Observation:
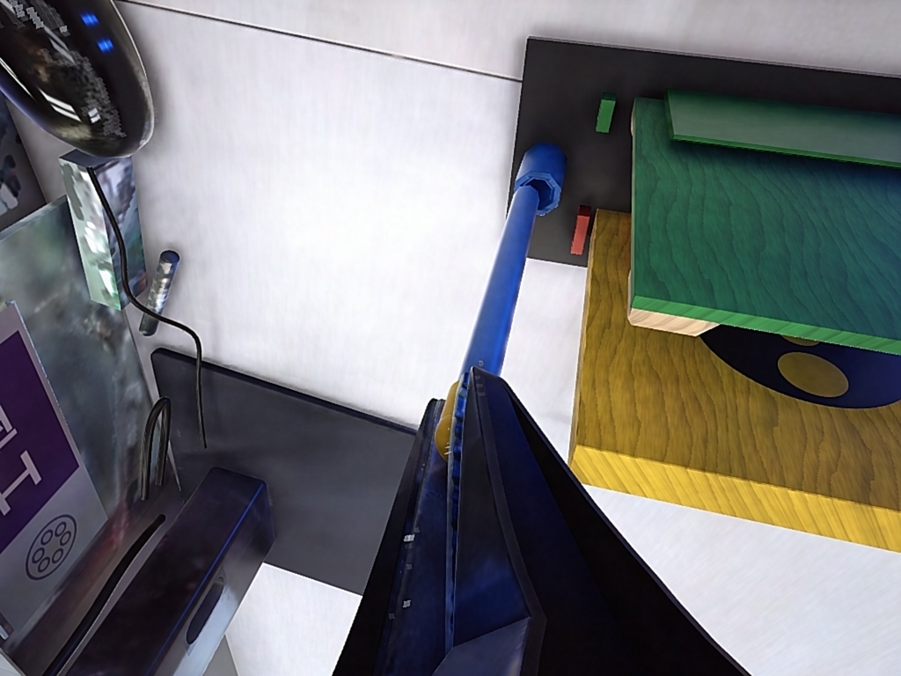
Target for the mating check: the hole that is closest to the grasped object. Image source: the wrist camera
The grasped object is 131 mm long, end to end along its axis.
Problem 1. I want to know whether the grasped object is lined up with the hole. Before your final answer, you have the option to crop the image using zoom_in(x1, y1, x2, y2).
zoom_in(480, 120, 590, 230)
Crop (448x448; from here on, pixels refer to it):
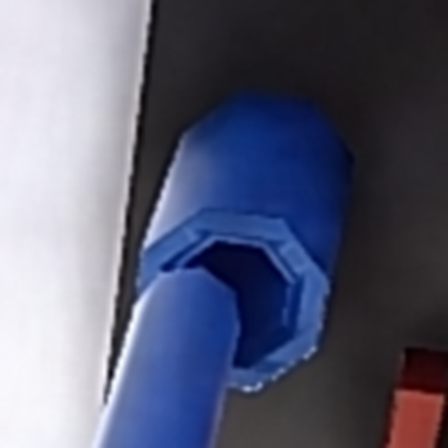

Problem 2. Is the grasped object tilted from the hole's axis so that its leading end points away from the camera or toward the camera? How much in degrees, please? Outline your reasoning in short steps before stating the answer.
If it were straight, the grasped object would be seen about 26° from end-on
It's seen about 25° from end-on
Its tail end leans 26 - 25 = 1° toward the camera, so its leading end points away from the camera
Answer: 1° away

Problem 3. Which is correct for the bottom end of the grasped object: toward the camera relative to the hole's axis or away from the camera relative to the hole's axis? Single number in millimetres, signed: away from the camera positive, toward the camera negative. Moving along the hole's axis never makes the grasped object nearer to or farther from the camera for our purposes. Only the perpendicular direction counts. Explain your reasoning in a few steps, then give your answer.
Leading end at (191, 302), hole at (229, 301)
Gap along the axis ≈ 8.9 mm
Pushed straight in, it lands at (203, 262)
Its miss has a component of 30.7 px toward the camera
Scale that way ≈ 9.82 px/mm
Offset = 30.7 / 9.82 = 3.1 mm
Answer: -3.1
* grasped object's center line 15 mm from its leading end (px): (173, 373)
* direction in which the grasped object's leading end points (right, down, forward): [0.21, -0.61, 0.77]
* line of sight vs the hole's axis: 25°
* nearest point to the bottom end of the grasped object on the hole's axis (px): (218, 342)
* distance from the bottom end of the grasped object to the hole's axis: 4.6 mm
